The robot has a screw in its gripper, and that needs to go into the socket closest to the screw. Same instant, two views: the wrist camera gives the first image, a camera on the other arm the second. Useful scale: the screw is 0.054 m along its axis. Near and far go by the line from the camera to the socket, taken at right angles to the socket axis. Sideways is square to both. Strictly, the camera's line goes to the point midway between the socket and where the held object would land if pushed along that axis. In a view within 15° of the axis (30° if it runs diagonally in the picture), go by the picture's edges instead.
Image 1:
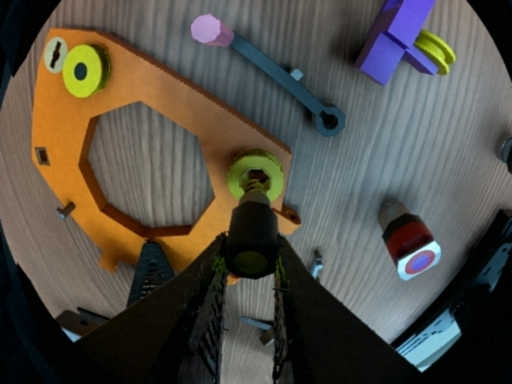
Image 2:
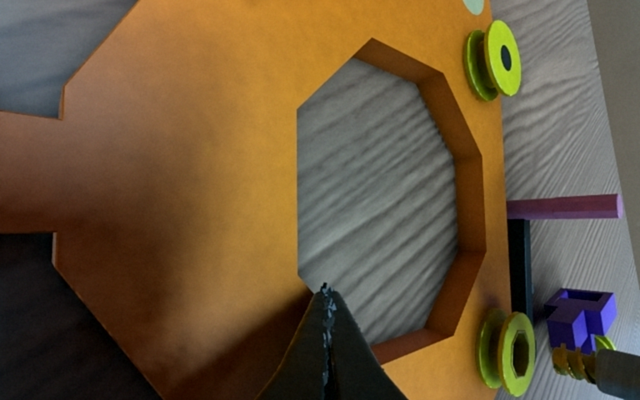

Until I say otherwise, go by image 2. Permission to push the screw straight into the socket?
Not yet. Shift the screw 2.1 mm down in the image and 2.5 mm towards the camera. Then push it straight in.
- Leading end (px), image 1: (255, 187)
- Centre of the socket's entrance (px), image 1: (255, 182)
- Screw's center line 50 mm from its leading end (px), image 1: (251, 256)
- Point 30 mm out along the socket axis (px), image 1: (252, 212)
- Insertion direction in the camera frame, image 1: [0.04, -0.52, 0.85]
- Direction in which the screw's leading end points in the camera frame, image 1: [0.03, -0.54, 0.84]
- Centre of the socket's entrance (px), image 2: (521, 353)
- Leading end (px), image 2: (555, 357)
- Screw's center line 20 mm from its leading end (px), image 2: (619, 374)
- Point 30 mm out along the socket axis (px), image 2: (611, 377)
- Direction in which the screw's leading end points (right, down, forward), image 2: [-0.63, 0.04, 0.77]
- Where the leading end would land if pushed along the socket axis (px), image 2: (524, 349)
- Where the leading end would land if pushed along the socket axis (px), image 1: (256, 177)
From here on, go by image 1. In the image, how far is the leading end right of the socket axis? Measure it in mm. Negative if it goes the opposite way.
0.5
